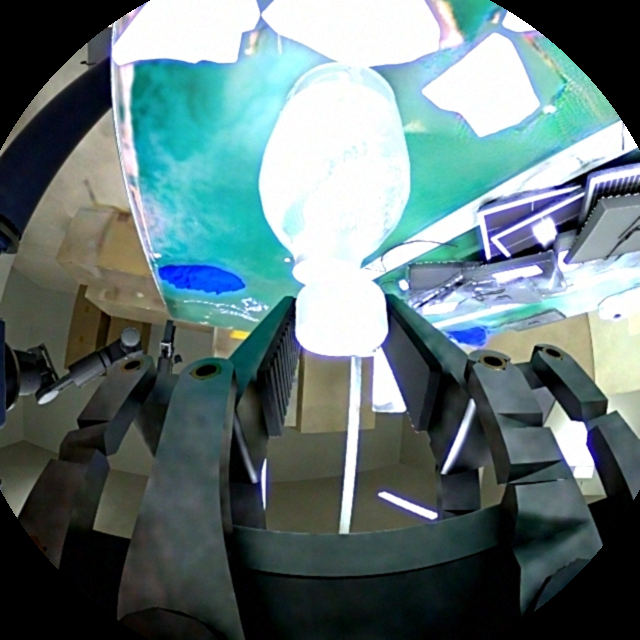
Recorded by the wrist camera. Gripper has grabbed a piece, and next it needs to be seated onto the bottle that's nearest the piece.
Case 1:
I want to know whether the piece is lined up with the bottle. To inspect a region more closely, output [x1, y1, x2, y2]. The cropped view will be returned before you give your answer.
[230, 170, 440, 380]
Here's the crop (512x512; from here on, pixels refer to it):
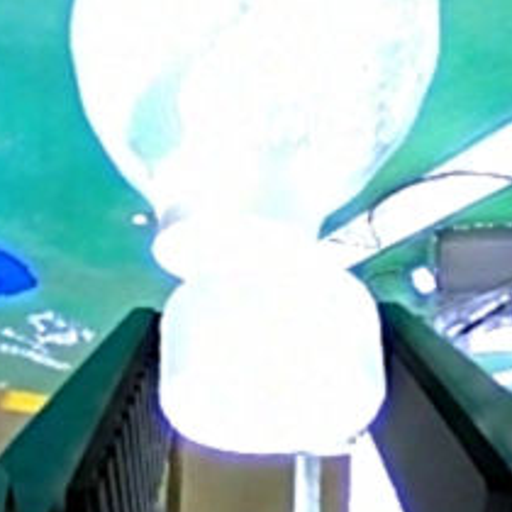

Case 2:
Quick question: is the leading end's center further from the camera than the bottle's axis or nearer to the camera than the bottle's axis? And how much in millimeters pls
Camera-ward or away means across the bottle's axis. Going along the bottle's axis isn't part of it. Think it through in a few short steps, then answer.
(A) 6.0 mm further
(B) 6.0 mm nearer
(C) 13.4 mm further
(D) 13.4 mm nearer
Leading end at (269, 321), bottle at (235, 255)
Gap along the axis ≈ 14.7 mm
Pushed straight on, it lands at (271, 242)
Its miss has a component of 14.6 px nearer to the camera
Scale that way ≈ 2.44 px/mm
Offset = 14.6 / 2.44 = 6.0 mm
Final answer: B

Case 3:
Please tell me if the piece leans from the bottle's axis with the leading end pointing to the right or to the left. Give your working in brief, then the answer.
Leading end at (269, 321)
10 mm back along its center line: (271, 374)
If it were straight, that would be at (267, 379)
The difference has a component of 3.6 px to the right
At about 6.22 px/mm, that's 3.6 / 6.22 = 0.6 mm
Its rear end leans asin(0.6 / 10) = 3° that way, so its leading end points to the left
Final answer: Left

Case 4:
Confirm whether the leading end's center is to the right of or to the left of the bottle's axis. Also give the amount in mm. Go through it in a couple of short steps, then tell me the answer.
Leading end at (269, 321), bottle at (235, 255)
Gap along the axis ≈ 14.7 mm
Pushed straight on, it lands at (271, 242)
Its miss has a component of 35.2 px to the right
Scale that way ≈ 5.56 px/mm
Offset = 35.2 / 5.56 = 6.3 mm
Final answer: Right, 6.3 mm

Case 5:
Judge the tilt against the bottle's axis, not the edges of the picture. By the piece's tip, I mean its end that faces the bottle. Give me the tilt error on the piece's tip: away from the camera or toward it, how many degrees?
Away from the camera, 13°

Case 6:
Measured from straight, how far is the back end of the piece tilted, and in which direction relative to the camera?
13°, toward the camera

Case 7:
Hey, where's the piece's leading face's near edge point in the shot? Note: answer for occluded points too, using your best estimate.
(273, 253)

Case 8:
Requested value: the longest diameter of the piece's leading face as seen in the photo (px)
214 px

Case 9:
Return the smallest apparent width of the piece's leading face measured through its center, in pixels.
117 px

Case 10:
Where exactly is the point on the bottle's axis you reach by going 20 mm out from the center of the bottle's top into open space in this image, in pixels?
(230, 360)

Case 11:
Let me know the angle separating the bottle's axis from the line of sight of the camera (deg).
64°
